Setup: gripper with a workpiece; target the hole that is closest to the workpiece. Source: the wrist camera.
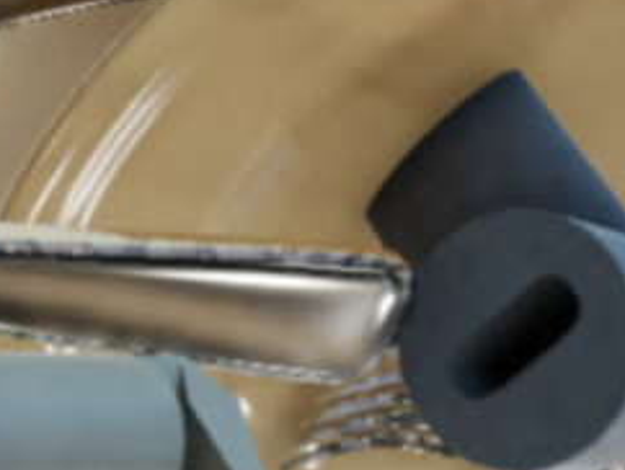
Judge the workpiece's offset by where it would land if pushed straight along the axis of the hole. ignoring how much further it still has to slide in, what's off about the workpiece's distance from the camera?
it's too far
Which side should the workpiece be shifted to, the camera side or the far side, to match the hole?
The camera side, 1.7 mm.
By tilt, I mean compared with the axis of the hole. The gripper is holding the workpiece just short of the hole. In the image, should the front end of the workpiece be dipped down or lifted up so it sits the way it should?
down
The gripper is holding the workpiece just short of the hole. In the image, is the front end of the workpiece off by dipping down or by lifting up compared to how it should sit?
up
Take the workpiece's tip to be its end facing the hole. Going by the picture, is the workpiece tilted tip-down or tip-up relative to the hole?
tip-up
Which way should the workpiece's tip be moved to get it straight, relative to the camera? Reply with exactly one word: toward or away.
away
